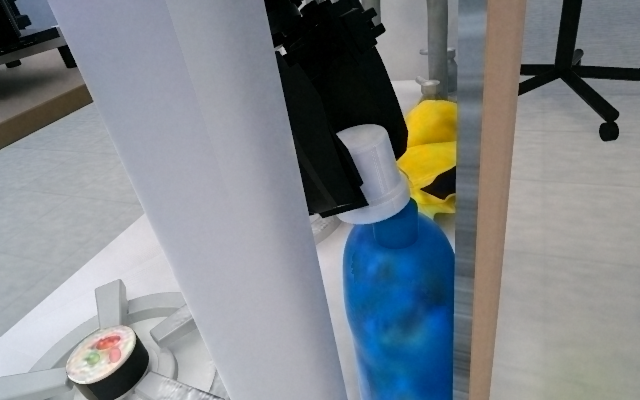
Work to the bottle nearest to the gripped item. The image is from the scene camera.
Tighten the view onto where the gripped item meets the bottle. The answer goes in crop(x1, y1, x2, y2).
crop(310, 80, 460, 230)
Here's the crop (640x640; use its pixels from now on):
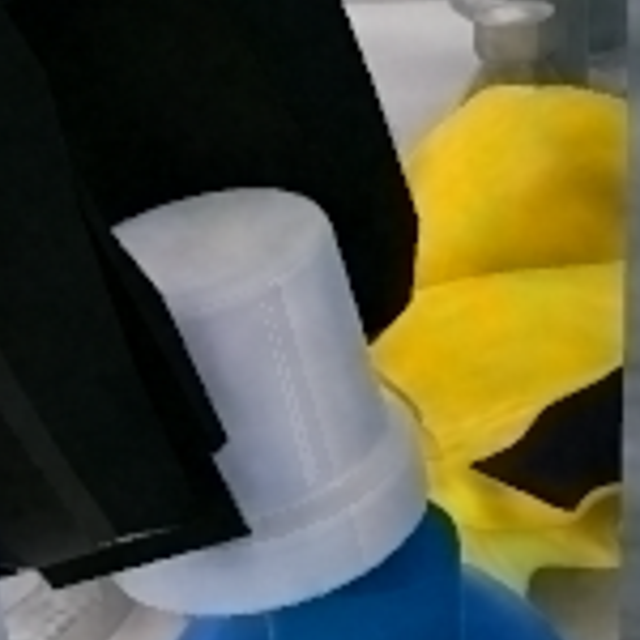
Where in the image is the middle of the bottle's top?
(357, 537)
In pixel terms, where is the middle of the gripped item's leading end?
(265, 519)
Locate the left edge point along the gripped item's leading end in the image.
(105, 554)
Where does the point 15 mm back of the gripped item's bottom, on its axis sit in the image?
(217, 350)
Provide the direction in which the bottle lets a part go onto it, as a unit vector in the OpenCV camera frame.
[0.16, 0.82, 0.55]
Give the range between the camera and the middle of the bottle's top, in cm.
14.5 cm
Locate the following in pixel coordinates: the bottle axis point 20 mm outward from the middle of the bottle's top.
(339, 311)
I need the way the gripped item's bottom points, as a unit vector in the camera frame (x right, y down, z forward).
[0.29, 0.83, 0.48]
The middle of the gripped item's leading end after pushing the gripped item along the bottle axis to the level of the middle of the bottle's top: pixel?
(269, 555)
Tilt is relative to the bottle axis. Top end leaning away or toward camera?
away
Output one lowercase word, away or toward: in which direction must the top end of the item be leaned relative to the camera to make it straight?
toward
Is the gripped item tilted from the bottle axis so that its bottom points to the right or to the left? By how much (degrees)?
8 degrees right
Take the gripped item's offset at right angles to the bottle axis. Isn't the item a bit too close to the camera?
Yes
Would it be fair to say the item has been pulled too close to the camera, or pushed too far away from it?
pulled
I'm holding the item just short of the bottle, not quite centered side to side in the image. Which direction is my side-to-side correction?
Rightward.
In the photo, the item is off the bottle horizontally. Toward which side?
The left side
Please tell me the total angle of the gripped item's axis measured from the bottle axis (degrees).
8
